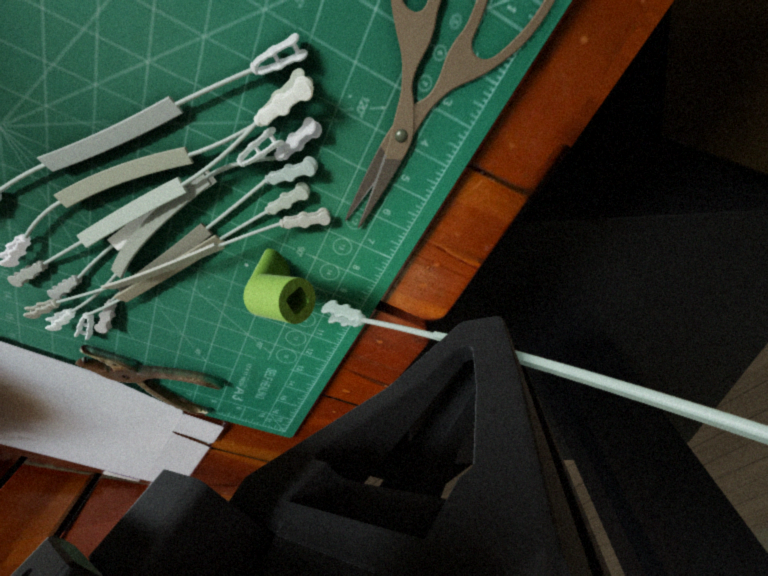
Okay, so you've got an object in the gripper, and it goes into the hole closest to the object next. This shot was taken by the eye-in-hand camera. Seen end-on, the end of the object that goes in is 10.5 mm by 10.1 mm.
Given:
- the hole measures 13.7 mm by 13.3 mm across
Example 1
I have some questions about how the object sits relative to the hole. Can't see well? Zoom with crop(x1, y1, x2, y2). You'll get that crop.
crop(230, 220, 380, 370)
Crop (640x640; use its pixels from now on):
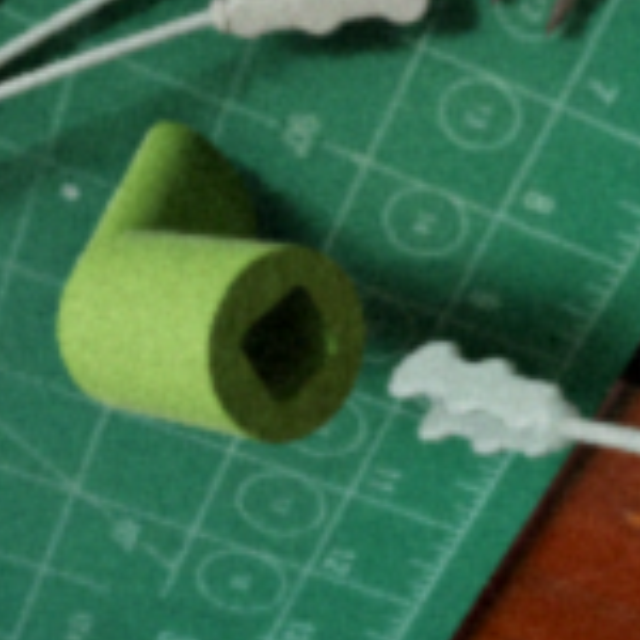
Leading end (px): [421, 386]
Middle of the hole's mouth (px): [290, 345]
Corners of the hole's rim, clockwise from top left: [235, 340], [301, 279], [341, 349], [279, 411]
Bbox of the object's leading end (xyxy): [384, 343, 453, 426]
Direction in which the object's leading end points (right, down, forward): [-0.65, -0.13, 0.75]
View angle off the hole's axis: 39°
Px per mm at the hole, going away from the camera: 5.5
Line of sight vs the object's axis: 34°
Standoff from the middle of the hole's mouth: 28 mm
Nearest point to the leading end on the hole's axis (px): [424, 367]
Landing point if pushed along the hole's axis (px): [287, 362]
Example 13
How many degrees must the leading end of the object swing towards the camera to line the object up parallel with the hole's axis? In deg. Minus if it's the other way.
+11
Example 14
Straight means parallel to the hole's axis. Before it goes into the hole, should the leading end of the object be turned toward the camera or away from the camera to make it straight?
toward
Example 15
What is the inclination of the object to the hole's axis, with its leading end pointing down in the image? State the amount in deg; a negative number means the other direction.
-4
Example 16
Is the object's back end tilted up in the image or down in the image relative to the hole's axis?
Down
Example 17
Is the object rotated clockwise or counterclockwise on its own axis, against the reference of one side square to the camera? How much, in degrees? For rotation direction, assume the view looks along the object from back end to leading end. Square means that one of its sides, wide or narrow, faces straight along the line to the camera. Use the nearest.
Clockwise, 34°
